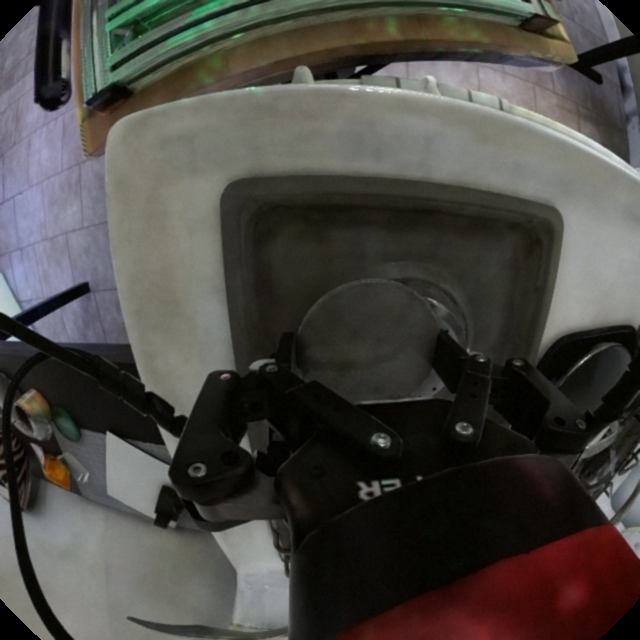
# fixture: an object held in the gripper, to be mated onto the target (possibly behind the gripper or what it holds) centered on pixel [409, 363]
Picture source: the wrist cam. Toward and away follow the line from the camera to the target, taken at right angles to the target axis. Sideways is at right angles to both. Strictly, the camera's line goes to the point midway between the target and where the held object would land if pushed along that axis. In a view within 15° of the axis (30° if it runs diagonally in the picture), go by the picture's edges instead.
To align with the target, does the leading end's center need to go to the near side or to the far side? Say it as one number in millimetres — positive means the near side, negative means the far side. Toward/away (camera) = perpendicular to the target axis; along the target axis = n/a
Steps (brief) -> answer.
Leading end at (369, 350), target at (409, 363)
Gap along the axis ≈ 8.9 mm
Pushed straight on, it lands at (367, 343)
Its miss has a component of 36.1 px to the near side
Scale that way ≈ 1.41 px/mm
Offset = 36.1 / 1.41 = 25.6 mm
Answer: -25.6
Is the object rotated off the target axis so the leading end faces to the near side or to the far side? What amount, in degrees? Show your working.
Leading end at (369, 350)
10 mm back along its center line: (373, 358)
If it were straight, that would be at (372, 359)
The difference has a component of 0.1 px to the near side
At about 1.61 px/mm, that's 0.1 / 1.61 = 0.1 mm
Its rear end leans asin(0.1 / 10) = 1° that way, so its leading end points to the far side
Answer: 1 degree to the far side
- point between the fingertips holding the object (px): (361, 338)
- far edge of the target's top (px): (424, 400)
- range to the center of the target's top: 18.5 cm
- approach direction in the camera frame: [0.00, -0.38, 0.93]
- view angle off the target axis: 35 degrees
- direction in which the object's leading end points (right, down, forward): [-0.04, -0.36, 0.93]
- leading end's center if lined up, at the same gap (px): (413, 370)
